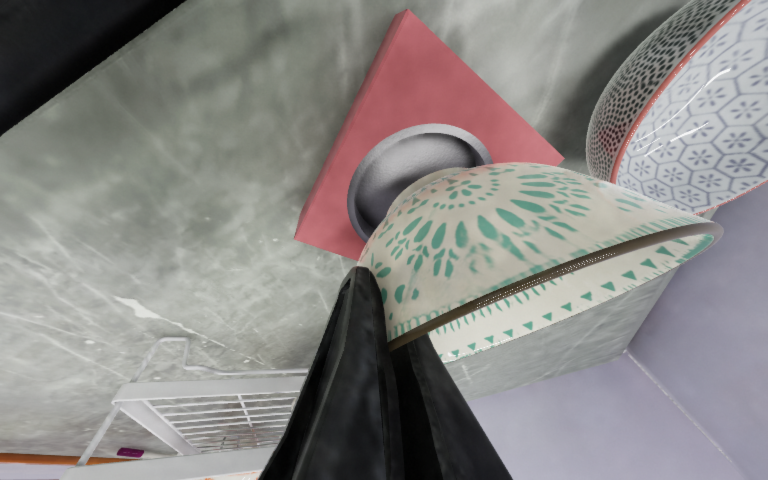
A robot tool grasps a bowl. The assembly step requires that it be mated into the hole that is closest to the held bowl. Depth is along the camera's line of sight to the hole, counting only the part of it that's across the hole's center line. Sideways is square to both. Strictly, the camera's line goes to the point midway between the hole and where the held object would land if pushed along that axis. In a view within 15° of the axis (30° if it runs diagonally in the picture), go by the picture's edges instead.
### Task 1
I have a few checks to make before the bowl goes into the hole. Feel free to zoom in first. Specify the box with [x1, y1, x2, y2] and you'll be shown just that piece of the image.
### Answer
[220, 0, 660, 440]
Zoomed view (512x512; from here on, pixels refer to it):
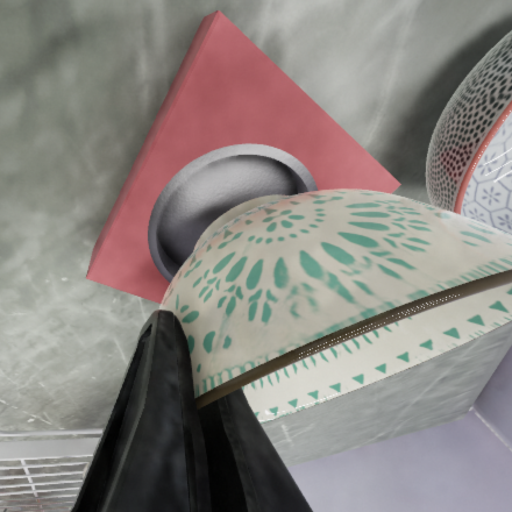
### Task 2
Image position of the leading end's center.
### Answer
(249, 245)
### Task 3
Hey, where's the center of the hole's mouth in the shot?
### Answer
(234, 237)
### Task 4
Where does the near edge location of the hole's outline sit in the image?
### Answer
(199, 168)
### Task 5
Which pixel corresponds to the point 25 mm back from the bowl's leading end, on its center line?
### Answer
(275, 291)
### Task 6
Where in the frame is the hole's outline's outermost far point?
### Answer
(259, 285)
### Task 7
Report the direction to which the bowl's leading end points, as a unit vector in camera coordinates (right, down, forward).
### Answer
[-0.28, -0.79, 0.55]
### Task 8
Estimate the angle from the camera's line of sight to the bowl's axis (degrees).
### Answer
55 degrees
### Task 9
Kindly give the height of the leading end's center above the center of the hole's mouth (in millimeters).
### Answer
20.9 mm
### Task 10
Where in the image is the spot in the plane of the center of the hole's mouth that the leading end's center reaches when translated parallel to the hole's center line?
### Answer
(237, 221)
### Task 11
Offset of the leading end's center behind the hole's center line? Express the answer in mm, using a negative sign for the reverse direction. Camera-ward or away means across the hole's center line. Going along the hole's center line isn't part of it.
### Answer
-7.4
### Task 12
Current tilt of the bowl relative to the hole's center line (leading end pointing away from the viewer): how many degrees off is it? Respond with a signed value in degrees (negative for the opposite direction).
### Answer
-17
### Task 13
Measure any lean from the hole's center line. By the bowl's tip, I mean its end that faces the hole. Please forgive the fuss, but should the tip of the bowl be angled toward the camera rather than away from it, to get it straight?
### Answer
No
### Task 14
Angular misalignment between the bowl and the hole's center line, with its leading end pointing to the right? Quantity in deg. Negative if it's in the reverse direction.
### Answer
-1
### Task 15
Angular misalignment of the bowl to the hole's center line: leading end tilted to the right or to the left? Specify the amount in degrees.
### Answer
left, 1 degree
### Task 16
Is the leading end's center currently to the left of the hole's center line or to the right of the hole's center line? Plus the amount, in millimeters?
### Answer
right, 4.5 mm
